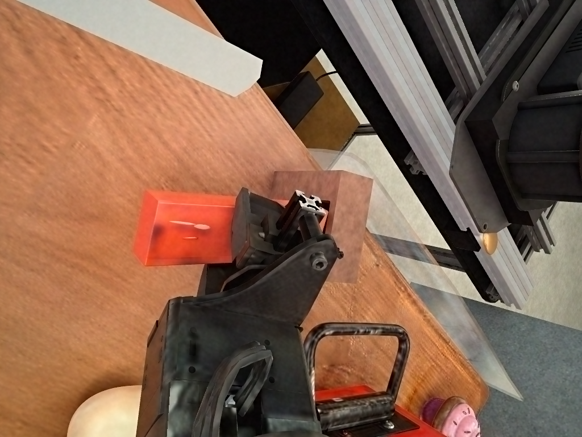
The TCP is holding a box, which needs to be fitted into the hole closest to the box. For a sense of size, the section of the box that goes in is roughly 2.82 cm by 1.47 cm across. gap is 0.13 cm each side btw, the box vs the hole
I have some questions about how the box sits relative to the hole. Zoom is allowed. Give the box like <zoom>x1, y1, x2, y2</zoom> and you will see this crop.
<zoom>130, 30, 430, 330</zoom>
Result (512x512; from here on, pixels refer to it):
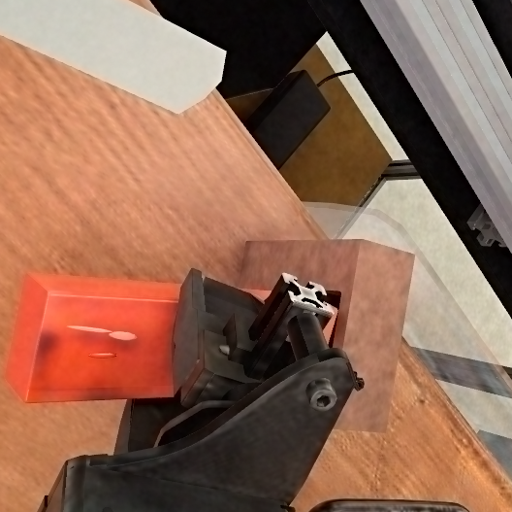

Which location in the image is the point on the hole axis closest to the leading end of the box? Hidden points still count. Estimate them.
[309, 336]

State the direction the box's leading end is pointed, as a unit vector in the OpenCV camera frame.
[0.75, 0.05, 0.66]

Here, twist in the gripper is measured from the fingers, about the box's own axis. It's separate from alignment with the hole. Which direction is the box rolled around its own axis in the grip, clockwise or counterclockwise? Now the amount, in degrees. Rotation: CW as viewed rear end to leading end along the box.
20° counterclockwise

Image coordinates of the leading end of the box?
[313, 342]

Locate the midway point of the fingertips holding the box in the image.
[197, 334]

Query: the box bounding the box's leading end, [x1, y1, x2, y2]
[286, 293, 341, 392]

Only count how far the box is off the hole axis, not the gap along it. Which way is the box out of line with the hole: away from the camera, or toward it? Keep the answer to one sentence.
It is out of line toward the camera.

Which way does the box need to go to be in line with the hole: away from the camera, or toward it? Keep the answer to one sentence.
It needs to go away from the camera.

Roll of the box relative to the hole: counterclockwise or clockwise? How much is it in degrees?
16° clockwise

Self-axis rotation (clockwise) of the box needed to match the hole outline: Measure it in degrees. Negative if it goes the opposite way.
-16

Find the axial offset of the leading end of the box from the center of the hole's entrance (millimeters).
2.6

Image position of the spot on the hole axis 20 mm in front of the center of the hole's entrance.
[265, 328]

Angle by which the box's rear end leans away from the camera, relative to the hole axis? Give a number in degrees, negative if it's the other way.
-6

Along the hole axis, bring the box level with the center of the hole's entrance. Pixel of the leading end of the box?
[319, 343]

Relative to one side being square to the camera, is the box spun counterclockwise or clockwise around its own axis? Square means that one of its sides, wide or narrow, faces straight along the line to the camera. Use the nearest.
Clockwise

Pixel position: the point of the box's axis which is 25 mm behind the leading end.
[252, 339]
